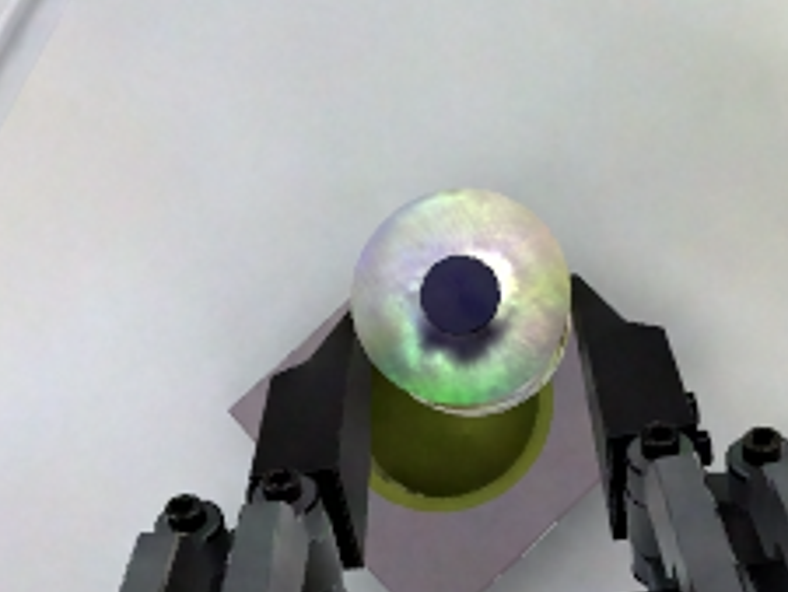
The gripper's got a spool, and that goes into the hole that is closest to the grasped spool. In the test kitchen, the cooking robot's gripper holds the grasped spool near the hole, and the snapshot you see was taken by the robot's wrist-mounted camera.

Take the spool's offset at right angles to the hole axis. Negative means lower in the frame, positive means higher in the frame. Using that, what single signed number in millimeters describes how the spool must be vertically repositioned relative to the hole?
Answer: -13 mm
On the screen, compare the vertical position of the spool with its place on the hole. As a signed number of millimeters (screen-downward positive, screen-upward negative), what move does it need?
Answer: +13 mm
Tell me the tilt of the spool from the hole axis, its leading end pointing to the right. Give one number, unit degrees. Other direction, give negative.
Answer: -1.2
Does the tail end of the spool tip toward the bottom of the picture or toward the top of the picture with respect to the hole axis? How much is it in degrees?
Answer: Down, 0.9°
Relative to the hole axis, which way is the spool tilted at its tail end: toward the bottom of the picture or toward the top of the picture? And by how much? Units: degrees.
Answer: Down, 0.9°
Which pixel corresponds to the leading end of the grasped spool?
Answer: (473, 319)
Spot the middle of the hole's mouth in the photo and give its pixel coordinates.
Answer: (440, 401)
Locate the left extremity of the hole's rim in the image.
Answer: (343, 401)
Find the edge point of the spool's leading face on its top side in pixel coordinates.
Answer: (472, 226)
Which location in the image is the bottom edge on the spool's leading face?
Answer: (474, 415)
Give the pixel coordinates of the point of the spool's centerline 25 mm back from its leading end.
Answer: (461, 297)
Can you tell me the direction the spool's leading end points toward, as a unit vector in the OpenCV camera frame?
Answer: [0.12, 0.40, 0.91]
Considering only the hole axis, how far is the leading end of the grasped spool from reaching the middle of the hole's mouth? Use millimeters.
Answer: Unclear from nearly end-on: roughly 15 to 41 mm. A side view would help.
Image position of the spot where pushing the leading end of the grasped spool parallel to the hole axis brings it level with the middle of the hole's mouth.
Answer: (484, 339)
